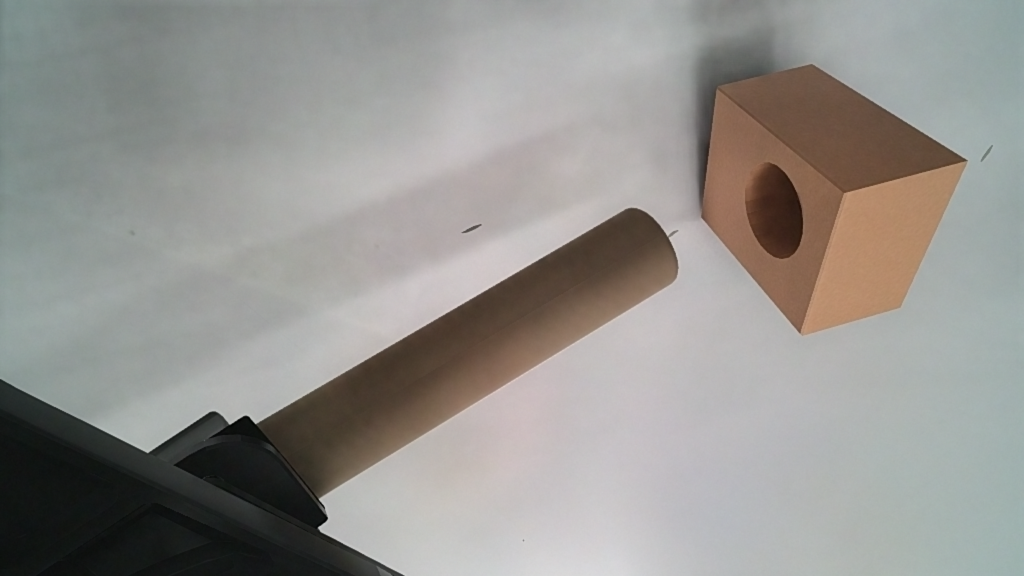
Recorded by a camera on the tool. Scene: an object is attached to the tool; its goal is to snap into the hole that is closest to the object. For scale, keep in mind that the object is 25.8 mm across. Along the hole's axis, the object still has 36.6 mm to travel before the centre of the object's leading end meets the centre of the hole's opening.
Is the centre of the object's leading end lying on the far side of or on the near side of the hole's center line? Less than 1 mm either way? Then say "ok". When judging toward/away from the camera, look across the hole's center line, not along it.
far side

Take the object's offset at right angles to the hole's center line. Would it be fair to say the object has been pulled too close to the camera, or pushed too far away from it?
pushed

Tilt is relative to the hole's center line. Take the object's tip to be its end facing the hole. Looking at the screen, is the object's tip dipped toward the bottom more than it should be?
No

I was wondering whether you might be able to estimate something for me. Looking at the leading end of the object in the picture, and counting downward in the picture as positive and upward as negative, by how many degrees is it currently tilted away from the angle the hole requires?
-15°

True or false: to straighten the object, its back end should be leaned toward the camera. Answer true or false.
false

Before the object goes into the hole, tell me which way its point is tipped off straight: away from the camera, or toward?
Away
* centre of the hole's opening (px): (771, 211)
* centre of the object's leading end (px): (654, 242)
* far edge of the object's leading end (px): (640, 246)
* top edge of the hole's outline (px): (759, 163)
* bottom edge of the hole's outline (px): (784, 259)
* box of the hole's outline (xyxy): [744, 162, 803, 259]
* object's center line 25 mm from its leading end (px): (583, 284)
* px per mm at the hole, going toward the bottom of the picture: 3.4
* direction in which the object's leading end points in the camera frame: [0.86, -0.50, 0.14]
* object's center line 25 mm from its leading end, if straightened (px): (574, 263)
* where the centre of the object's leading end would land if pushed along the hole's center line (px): (768, 212)
